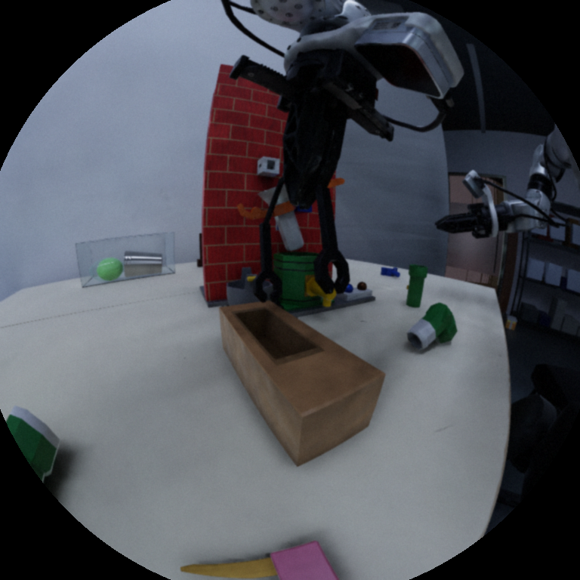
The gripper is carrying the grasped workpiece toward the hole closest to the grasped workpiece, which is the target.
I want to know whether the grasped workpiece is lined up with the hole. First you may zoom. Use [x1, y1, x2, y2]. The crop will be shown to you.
[150, 100, 440, 390]
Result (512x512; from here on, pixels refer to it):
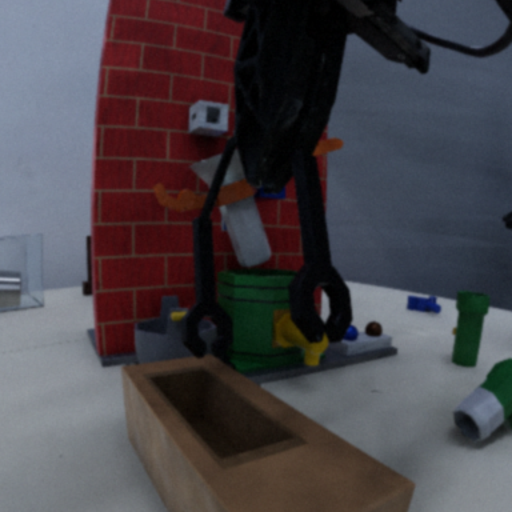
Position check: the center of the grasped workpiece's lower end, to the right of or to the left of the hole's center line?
right
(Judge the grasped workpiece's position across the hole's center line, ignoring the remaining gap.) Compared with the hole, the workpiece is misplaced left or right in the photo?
Right
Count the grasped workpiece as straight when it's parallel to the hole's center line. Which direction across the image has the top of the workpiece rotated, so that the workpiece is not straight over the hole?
Left
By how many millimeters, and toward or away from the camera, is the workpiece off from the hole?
2.1 mm toward the camera.
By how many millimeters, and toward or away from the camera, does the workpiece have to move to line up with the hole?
2.1 mm away from the camera.
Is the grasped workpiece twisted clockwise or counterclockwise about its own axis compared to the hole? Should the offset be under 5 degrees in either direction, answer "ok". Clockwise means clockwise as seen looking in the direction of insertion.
counterclockwise
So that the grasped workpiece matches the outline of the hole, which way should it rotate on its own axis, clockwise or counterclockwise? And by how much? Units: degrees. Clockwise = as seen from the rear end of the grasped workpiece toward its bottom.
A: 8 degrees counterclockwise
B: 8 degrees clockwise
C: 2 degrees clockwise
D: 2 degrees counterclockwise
B
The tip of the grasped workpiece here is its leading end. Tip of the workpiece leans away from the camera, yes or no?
No
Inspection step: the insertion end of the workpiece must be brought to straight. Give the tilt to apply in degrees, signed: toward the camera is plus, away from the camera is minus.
-20°
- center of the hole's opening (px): (209, 403)
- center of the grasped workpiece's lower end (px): (257, 351)
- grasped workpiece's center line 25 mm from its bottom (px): (251, 275)
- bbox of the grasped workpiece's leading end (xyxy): [193, 341, 345, 358]
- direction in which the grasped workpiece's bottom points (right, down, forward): [0.07, 0.99, -0.09]
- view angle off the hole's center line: 65 degrees
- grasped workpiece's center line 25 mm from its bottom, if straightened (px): (259, 273)
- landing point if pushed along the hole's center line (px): (255, 406)
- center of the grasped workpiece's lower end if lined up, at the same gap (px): (209, 349)
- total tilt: 21 degrees
